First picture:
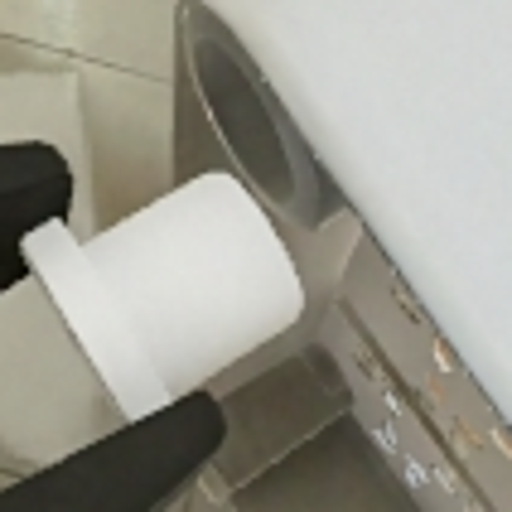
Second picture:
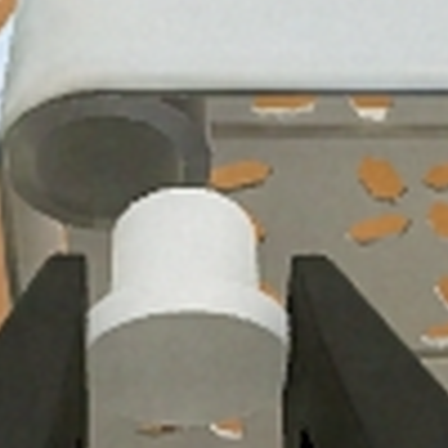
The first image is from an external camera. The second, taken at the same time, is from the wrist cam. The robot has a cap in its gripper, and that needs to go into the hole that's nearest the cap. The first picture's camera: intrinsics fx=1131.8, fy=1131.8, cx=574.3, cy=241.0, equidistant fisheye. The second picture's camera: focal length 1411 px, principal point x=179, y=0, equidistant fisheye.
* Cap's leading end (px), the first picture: x=260, y=241
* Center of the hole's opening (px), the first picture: x=243, y=122
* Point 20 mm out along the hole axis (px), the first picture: x=5, y=262
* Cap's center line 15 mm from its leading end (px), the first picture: x=91, y=346
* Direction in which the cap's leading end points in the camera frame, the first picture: [0.75, -0.50, 0.42]
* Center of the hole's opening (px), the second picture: x=107, y=168
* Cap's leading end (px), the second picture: x=183, y=229
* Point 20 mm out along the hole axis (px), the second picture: x=103, y=350
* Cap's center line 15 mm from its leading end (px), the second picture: x=186, y=365
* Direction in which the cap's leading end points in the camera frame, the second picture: [-0.01, -0.67, 0.75]
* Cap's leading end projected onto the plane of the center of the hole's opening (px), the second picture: x=183, y=208
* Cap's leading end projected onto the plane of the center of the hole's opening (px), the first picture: x=288, y=224
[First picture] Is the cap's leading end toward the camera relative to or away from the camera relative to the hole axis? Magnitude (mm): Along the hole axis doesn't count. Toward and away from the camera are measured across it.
Away, 3 mm
